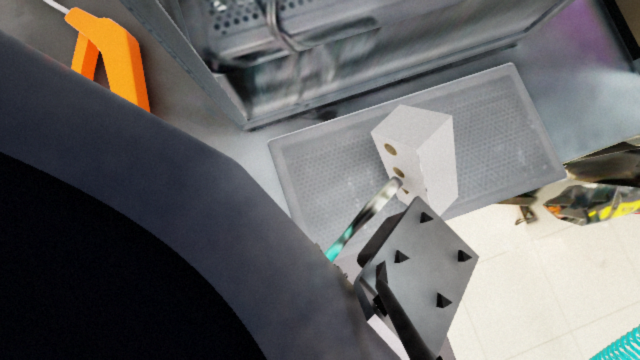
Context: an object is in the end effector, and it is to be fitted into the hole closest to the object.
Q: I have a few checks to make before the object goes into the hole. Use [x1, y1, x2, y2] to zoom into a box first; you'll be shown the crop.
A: [360, 150, 460, 250]
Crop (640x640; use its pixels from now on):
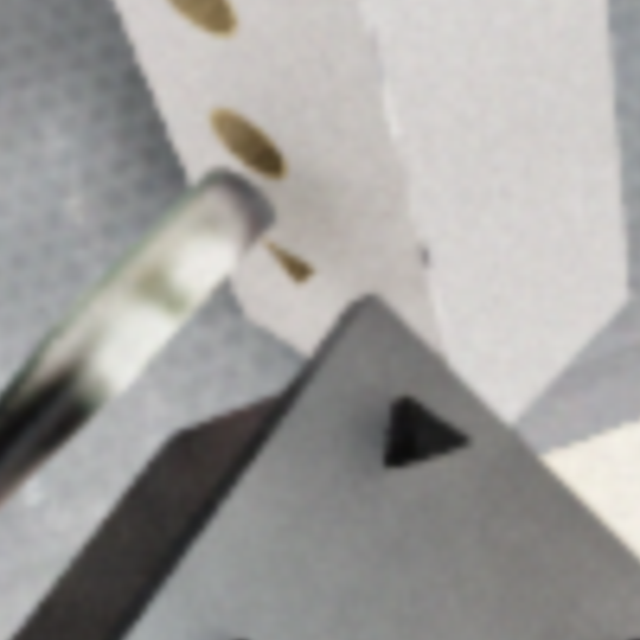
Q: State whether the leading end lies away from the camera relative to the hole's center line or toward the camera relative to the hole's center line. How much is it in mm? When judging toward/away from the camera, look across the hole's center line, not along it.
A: Hard to tell from this view: somewhere between 5.0 mm toward and 5.0 mm away. A closer look or another angle would help.
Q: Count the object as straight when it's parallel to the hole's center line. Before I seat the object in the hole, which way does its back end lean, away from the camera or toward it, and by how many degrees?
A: Toward the camera, by 8.0 degrees.
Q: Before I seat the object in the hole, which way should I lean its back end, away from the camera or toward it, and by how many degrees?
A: Away from the camera, by 8.0 degrees.
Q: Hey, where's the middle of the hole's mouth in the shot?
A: [247, 143]
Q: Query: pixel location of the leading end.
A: [240, 198]
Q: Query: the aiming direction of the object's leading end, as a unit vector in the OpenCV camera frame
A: [0.72, -0.64, 0.24]
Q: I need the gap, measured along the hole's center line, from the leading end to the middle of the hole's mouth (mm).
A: 7.5
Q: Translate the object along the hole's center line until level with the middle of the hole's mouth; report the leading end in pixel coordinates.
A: [279, 159]
